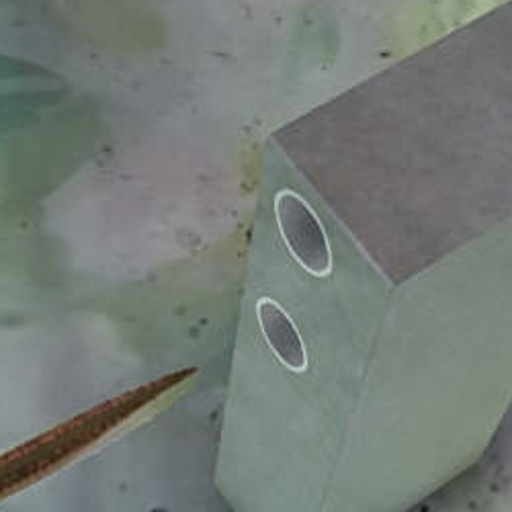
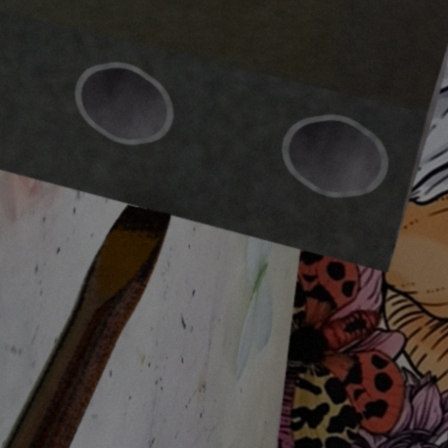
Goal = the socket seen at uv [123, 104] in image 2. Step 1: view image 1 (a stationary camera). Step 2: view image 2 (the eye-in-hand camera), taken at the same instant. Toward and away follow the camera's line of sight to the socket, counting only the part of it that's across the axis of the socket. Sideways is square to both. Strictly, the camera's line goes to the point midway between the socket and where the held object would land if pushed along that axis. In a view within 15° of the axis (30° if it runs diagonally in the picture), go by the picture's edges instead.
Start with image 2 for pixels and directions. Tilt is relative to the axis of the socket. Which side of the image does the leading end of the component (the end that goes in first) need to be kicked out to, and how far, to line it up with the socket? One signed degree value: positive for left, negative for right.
-2°
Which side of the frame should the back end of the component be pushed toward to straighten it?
Left
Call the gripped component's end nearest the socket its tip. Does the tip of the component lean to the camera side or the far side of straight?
It leans to the far side, by 4°.
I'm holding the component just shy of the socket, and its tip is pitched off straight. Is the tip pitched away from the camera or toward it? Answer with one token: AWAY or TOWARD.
AWAY
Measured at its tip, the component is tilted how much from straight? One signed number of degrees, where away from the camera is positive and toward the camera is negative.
+4°
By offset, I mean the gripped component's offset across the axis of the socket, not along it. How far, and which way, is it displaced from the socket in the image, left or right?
9.0 mm right
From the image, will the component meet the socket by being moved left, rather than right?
Yes
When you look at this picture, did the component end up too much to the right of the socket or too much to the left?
right
